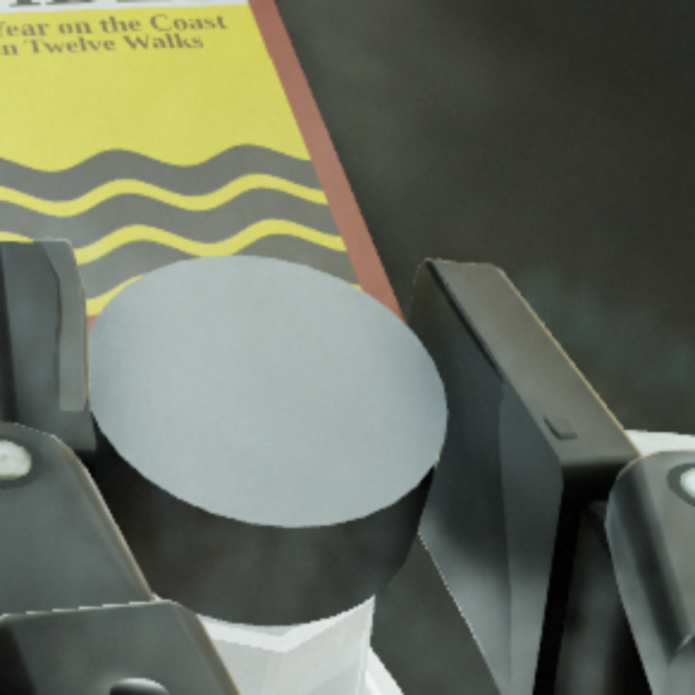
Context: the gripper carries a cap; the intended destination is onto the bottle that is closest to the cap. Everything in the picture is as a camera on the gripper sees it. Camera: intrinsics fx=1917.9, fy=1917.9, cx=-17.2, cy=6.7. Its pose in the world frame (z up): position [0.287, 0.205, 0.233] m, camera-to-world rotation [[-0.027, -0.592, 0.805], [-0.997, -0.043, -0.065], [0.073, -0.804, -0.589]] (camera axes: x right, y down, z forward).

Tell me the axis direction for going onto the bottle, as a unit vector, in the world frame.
[0.00, 0.00, -1.00]
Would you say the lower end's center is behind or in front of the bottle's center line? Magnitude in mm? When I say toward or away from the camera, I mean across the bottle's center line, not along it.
4 mm behind
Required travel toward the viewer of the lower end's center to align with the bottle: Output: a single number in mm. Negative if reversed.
4
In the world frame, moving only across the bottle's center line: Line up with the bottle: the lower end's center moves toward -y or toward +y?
+y
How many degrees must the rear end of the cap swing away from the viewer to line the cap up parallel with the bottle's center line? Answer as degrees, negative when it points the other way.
0
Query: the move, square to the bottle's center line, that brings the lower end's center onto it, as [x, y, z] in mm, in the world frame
[-3.5, 0.7, 0.0]
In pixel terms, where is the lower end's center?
(242, 479)
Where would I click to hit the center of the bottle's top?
(237, 526)
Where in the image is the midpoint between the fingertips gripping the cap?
(236, 352)
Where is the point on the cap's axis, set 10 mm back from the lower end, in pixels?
(259, 397)
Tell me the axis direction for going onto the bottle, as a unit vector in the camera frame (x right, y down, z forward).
[-0.07, 0.80, 0.59]
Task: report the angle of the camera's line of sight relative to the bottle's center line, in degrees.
40
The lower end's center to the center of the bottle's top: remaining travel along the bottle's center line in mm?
2 mm
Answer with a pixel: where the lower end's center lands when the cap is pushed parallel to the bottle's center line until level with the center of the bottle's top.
(239, 493)
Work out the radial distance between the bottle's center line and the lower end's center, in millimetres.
4
